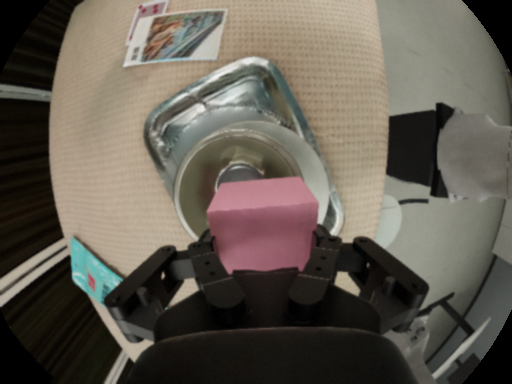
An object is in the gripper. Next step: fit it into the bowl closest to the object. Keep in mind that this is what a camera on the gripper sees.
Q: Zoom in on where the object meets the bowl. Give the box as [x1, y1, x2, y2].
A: [90, 20, 400, 330]
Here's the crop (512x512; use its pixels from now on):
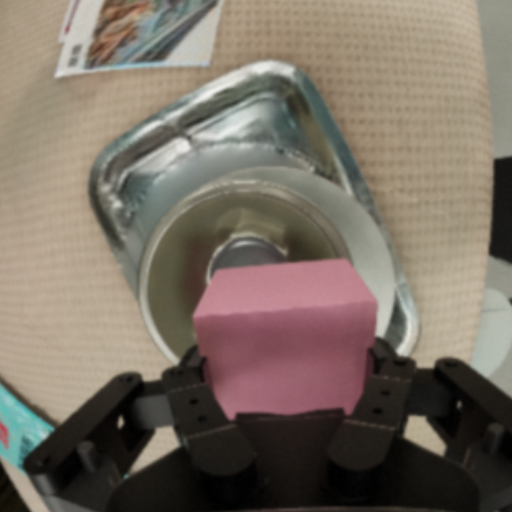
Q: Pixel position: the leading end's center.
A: (284, 321)
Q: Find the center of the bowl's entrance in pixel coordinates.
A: (243, 295)
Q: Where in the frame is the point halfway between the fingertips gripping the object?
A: (287, 351)
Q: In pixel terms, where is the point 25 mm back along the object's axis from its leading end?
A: (286, 345)
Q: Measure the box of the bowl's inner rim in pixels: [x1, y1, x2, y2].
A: [146, 190, 346, 386]
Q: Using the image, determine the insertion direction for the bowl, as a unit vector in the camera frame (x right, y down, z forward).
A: [-0.01, -0.23, 0.97]
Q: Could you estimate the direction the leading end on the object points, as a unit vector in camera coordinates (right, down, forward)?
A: [0.00, -0.36, 0.93]
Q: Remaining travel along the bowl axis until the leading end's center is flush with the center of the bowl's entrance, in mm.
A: Can't tell exactly at this size: about 0 to 17 mm. A closer look would help.
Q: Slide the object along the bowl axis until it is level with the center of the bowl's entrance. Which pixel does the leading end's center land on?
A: (283, 315)
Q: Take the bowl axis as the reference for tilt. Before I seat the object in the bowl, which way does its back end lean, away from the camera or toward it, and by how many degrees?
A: Away from the camera, by 8 degrees.
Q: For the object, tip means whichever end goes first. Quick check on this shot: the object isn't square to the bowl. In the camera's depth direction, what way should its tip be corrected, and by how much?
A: Away from the camera, 8°
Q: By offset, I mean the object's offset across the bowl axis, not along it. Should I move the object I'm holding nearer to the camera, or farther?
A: I should move it nearer.
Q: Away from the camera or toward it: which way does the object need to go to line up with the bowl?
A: toward
